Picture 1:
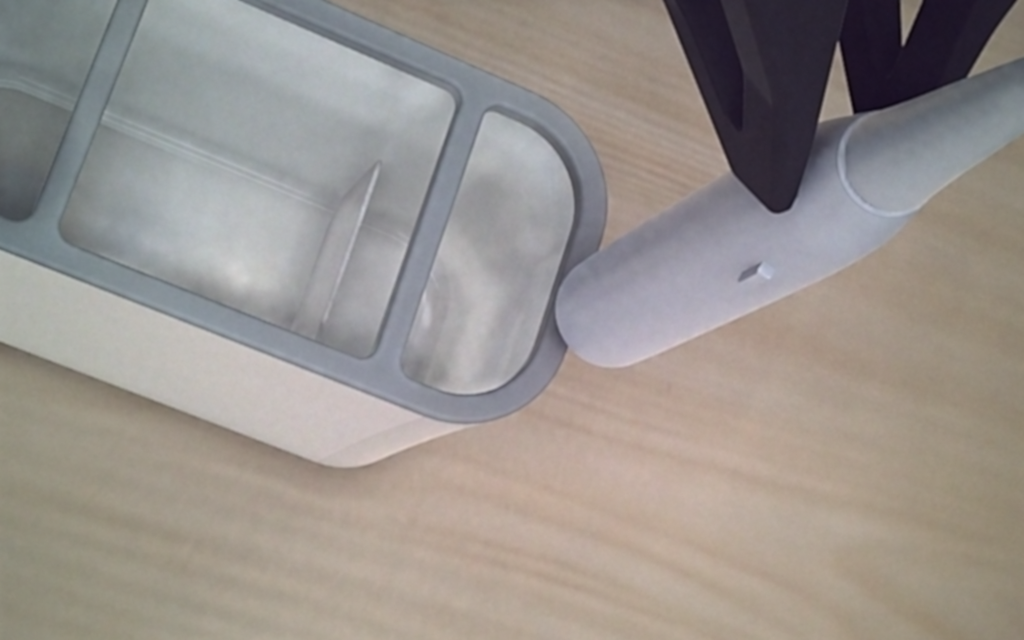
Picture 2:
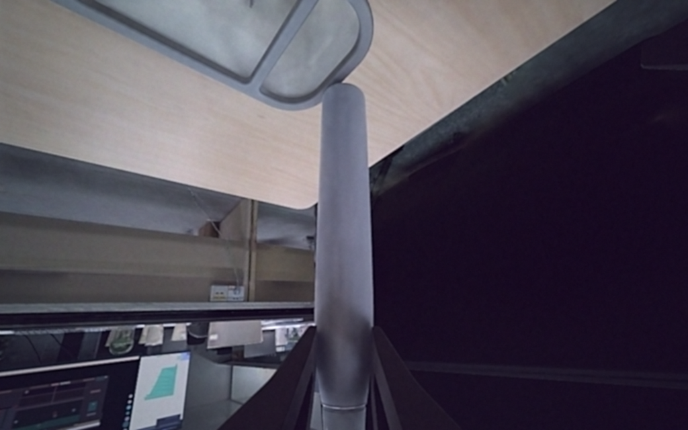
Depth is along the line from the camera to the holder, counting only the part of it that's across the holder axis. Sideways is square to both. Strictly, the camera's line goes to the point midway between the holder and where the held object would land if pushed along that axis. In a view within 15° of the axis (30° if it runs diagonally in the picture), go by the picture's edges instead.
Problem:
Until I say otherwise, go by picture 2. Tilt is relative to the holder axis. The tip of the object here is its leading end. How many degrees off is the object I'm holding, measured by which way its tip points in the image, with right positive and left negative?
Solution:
4.9°

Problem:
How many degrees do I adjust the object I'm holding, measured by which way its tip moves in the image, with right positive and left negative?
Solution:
-4.9°

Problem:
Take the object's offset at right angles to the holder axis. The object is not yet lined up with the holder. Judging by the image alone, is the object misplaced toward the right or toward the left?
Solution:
Toward the right

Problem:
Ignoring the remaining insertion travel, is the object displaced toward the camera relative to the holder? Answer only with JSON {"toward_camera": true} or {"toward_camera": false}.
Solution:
{"toward_camera": false}

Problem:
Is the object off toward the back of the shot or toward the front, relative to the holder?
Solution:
Toward the back
